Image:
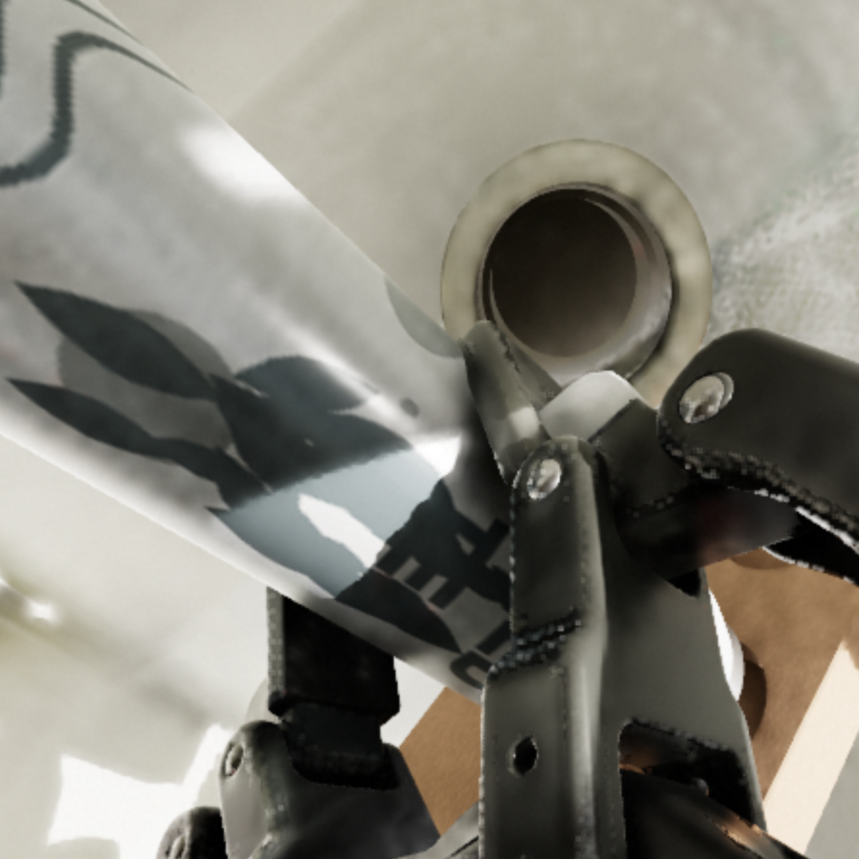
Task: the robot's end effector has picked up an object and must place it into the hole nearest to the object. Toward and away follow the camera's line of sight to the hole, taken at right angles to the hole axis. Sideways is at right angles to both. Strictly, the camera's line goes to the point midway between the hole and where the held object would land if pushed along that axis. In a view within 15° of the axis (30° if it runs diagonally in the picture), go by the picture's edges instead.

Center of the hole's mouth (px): (678, 706)
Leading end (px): (665, 686)
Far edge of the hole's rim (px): (638, 661)
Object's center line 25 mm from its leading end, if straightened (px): (610, 622)
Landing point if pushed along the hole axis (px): (689, 713)
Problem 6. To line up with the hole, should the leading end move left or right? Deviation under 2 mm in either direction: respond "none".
none
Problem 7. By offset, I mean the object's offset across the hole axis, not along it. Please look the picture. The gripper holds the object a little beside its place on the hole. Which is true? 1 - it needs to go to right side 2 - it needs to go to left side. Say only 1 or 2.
2
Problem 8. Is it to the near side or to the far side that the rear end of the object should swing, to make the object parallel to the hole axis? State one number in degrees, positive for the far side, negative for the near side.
2
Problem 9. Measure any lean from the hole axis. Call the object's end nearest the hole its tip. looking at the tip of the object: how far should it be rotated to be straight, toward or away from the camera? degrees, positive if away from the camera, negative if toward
-2°
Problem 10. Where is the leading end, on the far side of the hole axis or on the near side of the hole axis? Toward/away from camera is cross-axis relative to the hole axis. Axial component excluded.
Near side
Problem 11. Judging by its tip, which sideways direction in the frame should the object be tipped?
Left
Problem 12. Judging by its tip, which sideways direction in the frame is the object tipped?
Right
